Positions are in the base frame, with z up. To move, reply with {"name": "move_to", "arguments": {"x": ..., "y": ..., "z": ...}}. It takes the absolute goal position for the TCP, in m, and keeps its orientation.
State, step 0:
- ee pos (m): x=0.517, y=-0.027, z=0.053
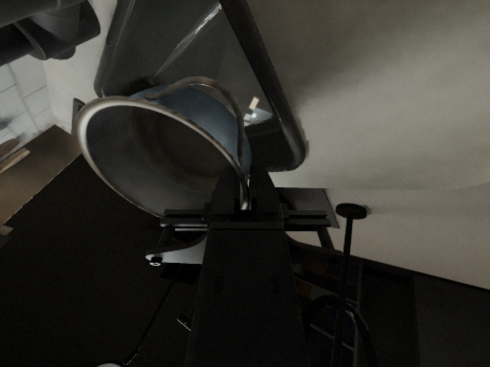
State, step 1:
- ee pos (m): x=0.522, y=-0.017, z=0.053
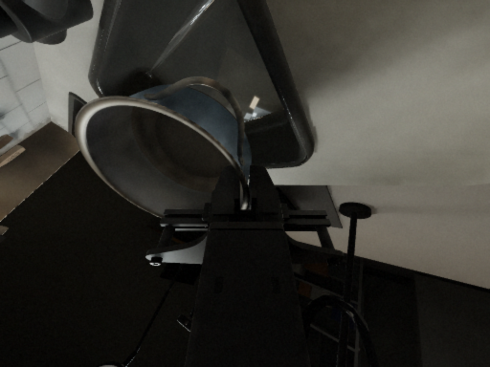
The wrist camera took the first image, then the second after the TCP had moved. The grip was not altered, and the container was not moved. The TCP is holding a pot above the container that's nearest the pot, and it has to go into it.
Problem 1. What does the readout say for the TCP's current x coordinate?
0.522 m
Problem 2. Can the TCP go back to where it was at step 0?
{"name": "move_to", "arguments": {"x": 0.517, "y": -0.027, "z": 0.053}}
